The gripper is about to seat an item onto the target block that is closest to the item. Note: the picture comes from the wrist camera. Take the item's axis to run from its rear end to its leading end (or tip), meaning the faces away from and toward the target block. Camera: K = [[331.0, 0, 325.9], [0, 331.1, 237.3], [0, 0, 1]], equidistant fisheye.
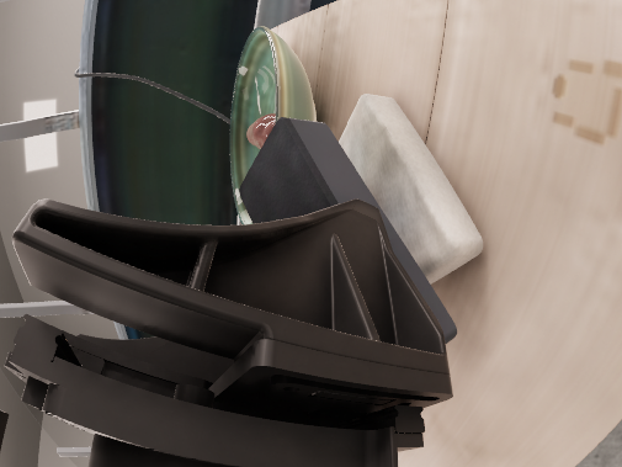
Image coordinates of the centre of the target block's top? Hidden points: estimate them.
(372, 198)
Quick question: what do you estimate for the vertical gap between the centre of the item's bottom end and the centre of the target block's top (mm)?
18.8
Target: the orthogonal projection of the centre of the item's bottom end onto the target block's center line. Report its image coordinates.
(340, 199)
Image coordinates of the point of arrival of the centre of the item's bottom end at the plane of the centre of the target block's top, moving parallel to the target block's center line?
(381, 242)
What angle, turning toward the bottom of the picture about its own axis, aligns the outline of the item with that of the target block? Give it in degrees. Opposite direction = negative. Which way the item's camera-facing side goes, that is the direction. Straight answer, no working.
0
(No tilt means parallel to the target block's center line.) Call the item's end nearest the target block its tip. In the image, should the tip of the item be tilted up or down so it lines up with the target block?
down
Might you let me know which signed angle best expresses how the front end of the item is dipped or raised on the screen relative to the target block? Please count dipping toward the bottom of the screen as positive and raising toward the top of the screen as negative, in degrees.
-2°
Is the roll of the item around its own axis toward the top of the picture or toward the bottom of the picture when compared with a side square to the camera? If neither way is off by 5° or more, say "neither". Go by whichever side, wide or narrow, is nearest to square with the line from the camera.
Up
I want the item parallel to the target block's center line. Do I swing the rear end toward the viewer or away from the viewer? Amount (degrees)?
16° away
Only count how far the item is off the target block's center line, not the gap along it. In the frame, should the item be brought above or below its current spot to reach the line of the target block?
Above
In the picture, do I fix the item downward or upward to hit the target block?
Fix it upward in the picture.
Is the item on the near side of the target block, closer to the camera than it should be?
Yes
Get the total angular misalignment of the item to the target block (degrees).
16
